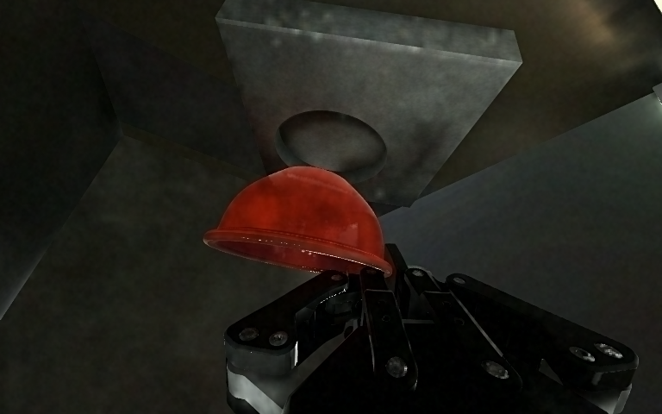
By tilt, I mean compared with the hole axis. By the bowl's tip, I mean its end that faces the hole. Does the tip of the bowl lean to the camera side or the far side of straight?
It leans to the camera side, by 7°.
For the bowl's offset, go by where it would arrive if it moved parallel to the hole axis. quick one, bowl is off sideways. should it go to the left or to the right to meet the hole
to the right
